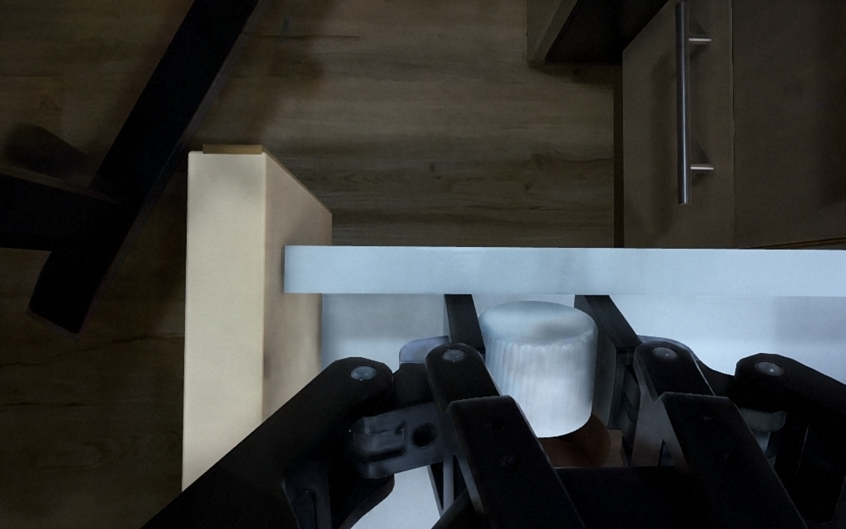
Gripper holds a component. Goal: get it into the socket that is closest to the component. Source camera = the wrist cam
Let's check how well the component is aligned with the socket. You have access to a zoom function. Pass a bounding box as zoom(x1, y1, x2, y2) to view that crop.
zoom(350, 220, 650, 520)
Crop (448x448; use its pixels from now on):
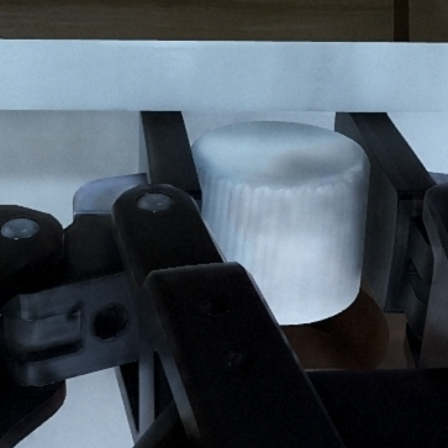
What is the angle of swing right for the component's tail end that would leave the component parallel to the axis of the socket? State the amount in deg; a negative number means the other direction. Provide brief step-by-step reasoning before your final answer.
Leading end at (267, 276)
20 mm back along its center line: (272, 168)
If it were straight, that would be at (278, 176)
The difference has a component of 6.9 px left
At about 6.16 px/mm, that's 6.9 / 6.16 = 1.1 mm
Its tail end leans asin(1.1 / 20) = 3° that way, so its leading end points right
So: 3
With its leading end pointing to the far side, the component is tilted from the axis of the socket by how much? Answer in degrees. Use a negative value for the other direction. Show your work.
If it were straight, the component would be seen about 53° from end-on
It's seen about 62° from end-on
Its tail end leans 62 - 53 = 9° to the far side, so its leading end points to the near side
So: -9
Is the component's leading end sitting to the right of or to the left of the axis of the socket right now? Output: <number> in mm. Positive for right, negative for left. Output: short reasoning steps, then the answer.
Leading end at (267, 276), socket at (296, 318)
Gap along the axis ≈ 8.4 mm
Pushed straight in, it lands at (264, 315)
Its miss has a component of 32.6 px left
Scale that way ≈ 5.81 px/mm
Offset = 32.6 / 5.81 = 5.6 mm
So: -5.6
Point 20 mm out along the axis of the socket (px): (307, 222)
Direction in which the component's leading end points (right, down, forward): [0.01, 0.96, 0.27]
